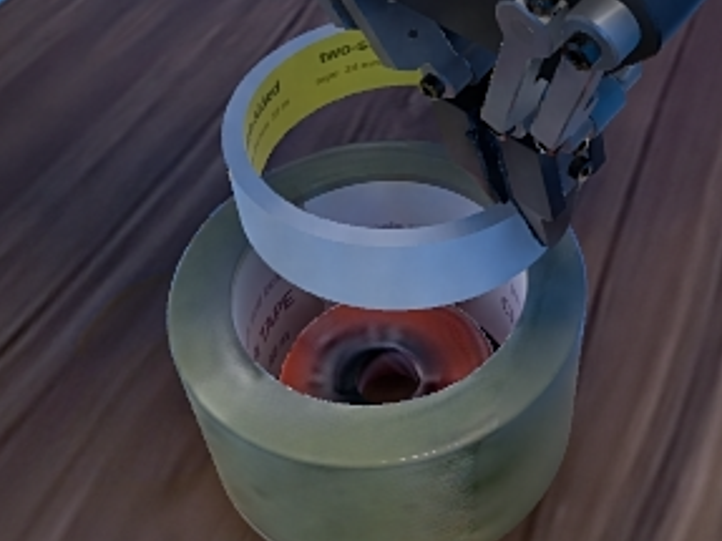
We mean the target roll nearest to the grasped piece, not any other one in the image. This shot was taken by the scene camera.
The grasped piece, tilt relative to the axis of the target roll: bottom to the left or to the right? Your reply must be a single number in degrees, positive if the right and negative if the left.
0
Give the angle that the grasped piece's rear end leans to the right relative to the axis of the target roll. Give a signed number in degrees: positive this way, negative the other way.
0
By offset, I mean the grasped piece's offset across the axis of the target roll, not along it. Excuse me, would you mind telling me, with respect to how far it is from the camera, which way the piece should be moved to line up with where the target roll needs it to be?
Nearer the camera
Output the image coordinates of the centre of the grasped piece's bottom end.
(407, 176)
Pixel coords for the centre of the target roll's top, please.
(380, 275)
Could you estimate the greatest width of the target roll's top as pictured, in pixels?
420 px
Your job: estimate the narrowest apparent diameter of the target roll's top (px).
323 px
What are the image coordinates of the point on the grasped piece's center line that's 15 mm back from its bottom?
(404, 138)
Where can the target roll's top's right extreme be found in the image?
(581, 253)
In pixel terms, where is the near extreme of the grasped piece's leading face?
(422, 308)
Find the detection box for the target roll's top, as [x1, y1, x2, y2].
[169, 138, 585, 463]
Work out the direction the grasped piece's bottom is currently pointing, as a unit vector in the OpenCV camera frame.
[-0.01, 0.72, 0.69]
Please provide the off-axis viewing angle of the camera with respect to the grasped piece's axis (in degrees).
45°
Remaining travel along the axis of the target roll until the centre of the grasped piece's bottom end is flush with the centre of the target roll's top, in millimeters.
15.9 mm
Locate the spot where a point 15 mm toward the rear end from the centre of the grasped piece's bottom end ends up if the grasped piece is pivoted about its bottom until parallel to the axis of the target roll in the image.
(404, 137)
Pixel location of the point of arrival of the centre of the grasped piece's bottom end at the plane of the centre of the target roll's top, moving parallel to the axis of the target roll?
(410, 214)
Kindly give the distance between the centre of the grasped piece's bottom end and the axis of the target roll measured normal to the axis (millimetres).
24.1 mm
